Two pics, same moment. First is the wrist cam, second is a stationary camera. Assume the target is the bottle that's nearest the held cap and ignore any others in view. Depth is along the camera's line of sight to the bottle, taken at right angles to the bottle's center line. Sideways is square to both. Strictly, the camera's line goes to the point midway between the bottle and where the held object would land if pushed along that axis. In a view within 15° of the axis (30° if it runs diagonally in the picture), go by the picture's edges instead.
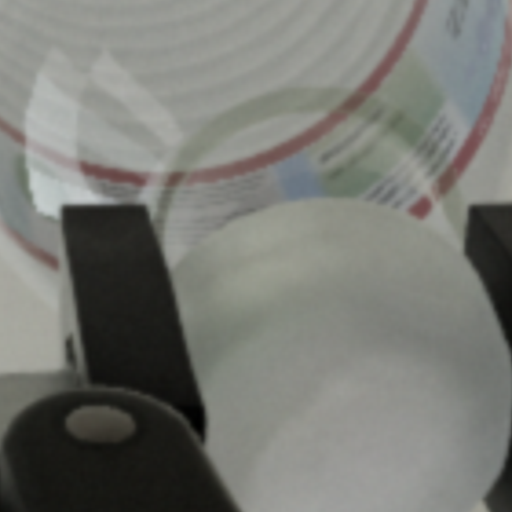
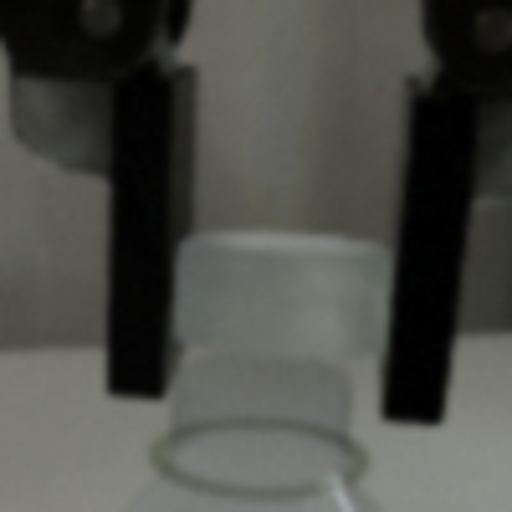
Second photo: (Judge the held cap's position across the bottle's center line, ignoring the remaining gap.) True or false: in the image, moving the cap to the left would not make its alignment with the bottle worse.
True
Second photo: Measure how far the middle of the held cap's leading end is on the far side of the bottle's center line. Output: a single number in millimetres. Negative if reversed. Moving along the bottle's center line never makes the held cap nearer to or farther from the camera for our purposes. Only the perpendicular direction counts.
2.6
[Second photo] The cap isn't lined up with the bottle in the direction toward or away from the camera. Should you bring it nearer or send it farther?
Nearer
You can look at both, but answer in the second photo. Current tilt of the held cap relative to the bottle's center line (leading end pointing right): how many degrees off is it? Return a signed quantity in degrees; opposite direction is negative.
-1.3
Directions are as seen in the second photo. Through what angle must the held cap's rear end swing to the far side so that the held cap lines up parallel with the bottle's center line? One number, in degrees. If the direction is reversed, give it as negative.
-4.3
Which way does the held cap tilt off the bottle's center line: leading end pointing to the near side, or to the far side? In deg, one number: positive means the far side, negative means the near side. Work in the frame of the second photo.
-4.3
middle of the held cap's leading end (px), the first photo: (312,351)
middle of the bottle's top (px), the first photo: (329,294)
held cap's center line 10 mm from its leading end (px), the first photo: (336,423)
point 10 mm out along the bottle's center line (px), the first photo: (356,353)
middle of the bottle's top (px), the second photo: (261,376)
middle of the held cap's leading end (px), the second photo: (281,336)
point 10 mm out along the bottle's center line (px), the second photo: (264,297)
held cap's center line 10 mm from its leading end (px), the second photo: (286,257)
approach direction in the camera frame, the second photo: [-0.01, 0.96, 0.29]
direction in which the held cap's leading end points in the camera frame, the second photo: [-0.04, 0.97, 0.22]
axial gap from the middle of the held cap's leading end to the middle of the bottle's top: 4.5 mm
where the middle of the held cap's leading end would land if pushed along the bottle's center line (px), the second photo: (279,371)
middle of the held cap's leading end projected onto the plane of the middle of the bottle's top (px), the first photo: (301,324)
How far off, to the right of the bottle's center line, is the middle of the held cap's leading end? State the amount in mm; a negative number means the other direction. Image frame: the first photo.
-3.0
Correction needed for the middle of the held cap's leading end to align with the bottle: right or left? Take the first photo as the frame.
right
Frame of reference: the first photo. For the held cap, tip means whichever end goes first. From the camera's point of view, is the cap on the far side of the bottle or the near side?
The far side
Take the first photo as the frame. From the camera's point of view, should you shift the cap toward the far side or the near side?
The near side
